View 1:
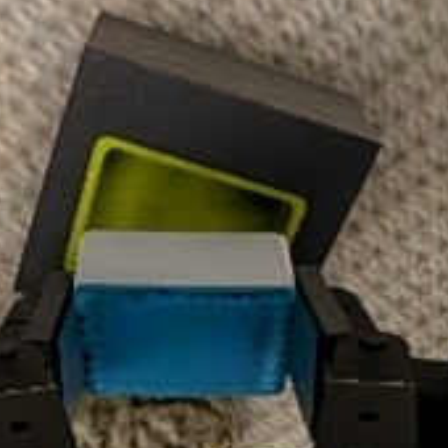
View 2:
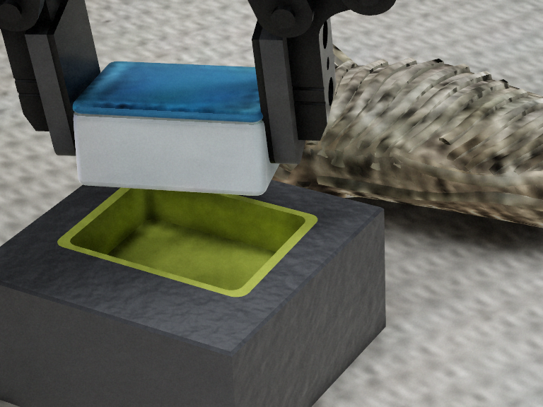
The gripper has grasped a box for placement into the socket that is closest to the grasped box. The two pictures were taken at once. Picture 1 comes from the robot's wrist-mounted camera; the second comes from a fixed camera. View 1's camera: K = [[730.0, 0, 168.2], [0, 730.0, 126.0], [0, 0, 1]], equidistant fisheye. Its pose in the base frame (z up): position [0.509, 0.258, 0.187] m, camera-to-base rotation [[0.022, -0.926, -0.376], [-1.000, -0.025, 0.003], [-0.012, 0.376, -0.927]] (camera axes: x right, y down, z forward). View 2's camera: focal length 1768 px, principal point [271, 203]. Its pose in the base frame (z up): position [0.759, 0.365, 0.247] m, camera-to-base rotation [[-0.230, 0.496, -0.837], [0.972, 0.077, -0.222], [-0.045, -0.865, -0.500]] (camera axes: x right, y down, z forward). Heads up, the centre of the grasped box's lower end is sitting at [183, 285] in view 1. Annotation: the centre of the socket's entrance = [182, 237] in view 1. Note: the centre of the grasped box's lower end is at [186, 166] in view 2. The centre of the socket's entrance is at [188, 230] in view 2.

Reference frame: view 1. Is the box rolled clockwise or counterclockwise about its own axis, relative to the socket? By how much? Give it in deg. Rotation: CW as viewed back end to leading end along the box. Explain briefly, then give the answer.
Across its leading end, its midline runs from [84, 283] to [281, 285]
Matched to the socket, that would run from [87, 261] to [274, 306]
So it's rolled about 17° counterclockwise
Final answer: counterclockwise, 17°

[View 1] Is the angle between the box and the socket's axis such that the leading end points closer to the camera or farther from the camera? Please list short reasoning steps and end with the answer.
If it were straight, the box would be seen about 35° from end-on
It's seen about 42° from end-on
Its back end leans 42 - 35 = 7° farther from the camera, so its leading end points closer to the camera
Final answer: closer

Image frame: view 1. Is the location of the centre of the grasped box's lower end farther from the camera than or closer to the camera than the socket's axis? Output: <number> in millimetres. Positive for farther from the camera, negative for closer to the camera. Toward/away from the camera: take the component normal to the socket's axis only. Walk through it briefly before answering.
View 1: leading end at [183, 285], socket at [182, 237]
View 2: leading end at [186, 166], socket at [188, 230]
Let g be the gap along the axis, d the offset away from view 1's camera, and s the offset to the right in view 1
s ≈ 0.3 mm
In view 1 it looks 10.8 mm out along the axis: 0.51 g + 0.86 d = 10.8
In view 2 it looks 15.0 mm out along the axis: 0.86 g + 0.49 d + 0.14 s = 15.0
Solving: g = 15.5 mm, d = 3.4 mm
Final answer: 3.4

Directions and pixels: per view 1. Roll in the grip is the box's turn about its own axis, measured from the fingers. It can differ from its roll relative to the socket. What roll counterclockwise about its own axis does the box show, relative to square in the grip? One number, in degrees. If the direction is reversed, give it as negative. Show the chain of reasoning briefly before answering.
Across its leading end, its midline runs from [84, 283] to [281, 285]
Square in the fingers, that would run from [84, 286] to [282, 282]
So it's rolled about 2° clockwise
Final answer: -2
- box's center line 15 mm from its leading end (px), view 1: [185, 332]
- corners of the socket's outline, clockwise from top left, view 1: [108, 145], [301, 205], [246, 318], [68, 267]
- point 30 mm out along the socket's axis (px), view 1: [182, 311]
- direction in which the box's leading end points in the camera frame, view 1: [-0.01, -0.49, 0.87]
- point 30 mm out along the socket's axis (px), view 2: [179, 117]
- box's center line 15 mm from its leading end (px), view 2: [182, 105]
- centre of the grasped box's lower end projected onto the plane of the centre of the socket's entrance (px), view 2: [190, 223]
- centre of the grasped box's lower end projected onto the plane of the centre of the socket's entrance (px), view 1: [183, 250]

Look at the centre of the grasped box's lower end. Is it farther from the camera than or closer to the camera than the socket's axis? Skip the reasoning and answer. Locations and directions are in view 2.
farther

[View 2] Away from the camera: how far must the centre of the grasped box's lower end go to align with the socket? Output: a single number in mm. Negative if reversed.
-3.4
